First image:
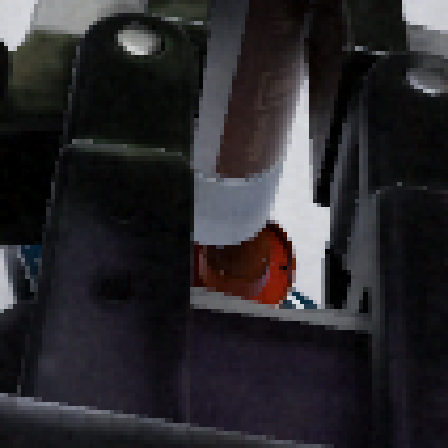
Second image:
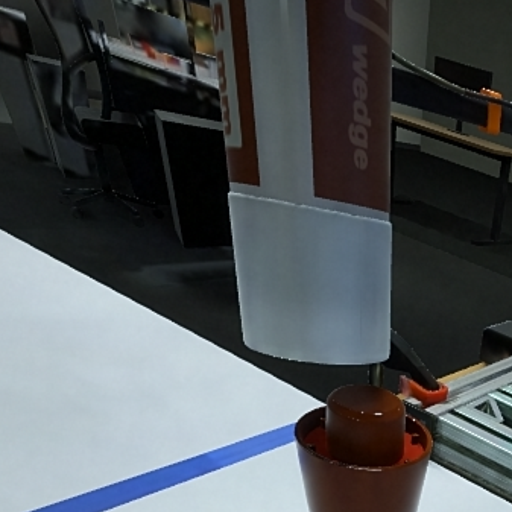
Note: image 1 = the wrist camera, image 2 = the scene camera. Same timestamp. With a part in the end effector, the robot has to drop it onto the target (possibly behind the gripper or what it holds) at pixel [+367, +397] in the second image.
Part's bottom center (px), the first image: x=214, y=194
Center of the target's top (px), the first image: x=238, y=248
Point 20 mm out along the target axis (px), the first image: x=252, y=195
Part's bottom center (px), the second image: x=320, y=349
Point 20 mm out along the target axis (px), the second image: x=371, y=236
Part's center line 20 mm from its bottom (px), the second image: x=312, y=173
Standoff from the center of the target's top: 4 mm
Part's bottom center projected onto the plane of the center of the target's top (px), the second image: x=321, y=377
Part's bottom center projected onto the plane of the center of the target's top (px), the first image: x=212, y=205
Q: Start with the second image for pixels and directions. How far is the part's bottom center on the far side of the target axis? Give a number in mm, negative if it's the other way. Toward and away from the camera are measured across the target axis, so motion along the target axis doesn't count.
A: 5
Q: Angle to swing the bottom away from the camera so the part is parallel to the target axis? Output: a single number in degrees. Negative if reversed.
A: 11
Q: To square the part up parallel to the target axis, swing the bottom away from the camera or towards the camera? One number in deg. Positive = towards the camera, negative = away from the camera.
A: -11
